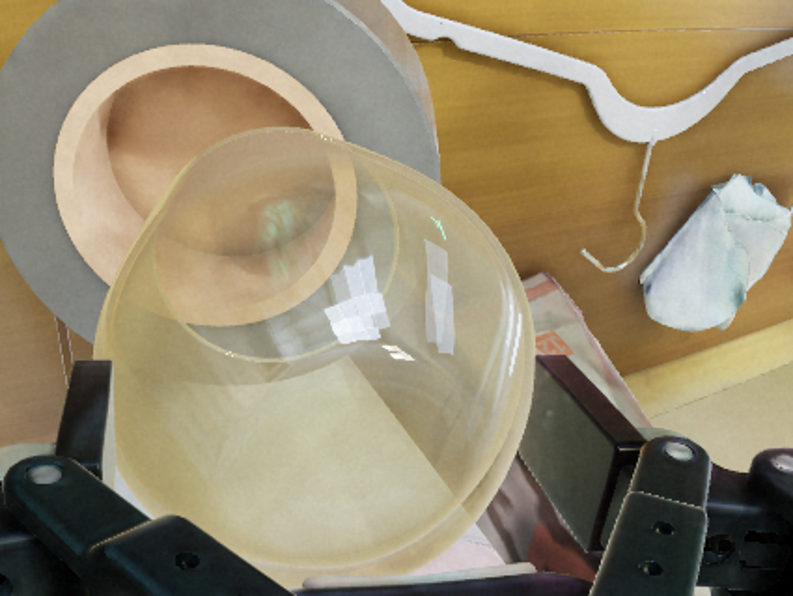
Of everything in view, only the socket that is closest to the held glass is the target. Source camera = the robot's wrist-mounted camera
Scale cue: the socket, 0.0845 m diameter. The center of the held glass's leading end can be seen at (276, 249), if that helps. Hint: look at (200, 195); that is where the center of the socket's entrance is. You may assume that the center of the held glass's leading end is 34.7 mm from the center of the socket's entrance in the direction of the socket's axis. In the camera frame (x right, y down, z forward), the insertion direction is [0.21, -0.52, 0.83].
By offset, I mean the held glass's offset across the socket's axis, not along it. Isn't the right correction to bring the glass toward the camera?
No
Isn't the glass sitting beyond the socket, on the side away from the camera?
No
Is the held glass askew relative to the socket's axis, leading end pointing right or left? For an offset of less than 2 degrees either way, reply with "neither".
Left
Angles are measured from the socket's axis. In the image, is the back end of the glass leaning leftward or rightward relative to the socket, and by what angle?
Rightward, 11°
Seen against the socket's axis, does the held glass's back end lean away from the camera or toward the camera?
Toward
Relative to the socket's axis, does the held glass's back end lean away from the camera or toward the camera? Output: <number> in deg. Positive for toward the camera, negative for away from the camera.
12
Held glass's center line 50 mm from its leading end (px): (303, 328)
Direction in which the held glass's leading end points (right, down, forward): [-0.03, -0.40, 0.92]
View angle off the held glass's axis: 22 degrees
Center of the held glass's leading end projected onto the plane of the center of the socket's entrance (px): (290, 196)
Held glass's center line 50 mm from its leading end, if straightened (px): (247, 354)
